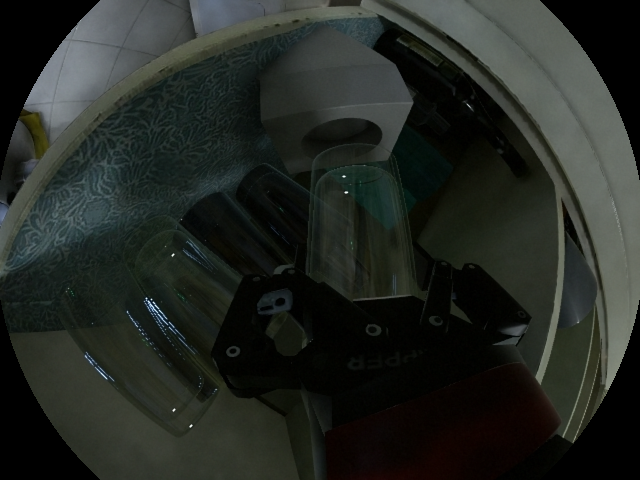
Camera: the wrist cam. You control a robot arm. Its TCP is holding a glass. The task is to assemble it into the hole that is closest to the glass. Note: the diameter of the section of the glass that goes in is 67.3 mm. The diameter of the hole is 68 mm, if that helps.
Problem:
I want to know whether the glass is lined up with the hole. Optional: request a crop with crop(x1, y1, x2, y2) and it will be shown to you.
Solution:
crop(210, 50, 490, 330)
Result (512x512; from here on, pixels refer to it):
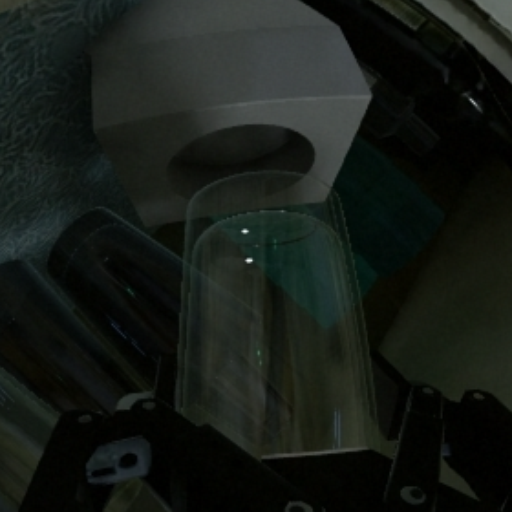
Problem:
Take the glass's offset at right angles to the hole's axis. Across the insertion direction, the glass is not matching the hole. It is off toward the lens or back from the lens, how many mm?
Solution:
Toward the lens, 5.5 mm.
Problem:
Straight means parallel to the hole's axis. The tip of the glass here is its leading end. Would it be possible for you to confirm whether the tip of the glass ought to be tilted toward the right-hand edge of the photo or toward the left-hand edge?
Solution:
It ought to be tilted toward the left-hand edge.
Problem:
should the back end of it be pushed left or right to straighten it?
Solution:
right
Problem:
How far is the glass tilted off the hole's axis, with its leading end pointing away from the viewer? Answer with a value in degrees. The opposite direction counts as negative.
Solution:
-2
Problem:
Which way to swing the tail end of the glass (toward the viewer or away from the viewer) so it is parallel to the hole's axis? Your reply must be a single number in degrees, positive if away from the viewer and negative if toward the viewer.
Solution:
-2
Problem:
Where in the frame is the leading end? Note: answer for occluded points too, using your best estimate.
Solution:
(263, 202)
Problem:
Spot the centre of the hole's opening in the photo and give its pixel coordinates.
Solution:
(241, 169)
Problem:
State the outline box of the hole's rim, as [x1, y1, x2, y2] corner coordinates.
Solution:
[165, 124, 315, 203]
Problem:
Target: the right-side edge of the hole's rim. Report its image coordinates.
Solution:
(315, 156)
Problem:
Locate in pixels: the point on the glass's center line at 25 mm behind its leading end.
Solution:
(267, 259)
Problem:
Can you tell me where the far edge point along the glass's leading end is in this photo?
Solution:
(267, 226)
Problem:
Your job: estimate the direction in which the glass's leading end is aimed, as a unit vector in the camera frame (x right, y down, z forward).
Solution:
[-0.04, -1.00, 0.07]
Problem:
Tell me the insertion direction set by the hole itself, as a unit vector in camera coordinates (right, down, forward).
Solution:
[-0.14, -0.98, 0.11]
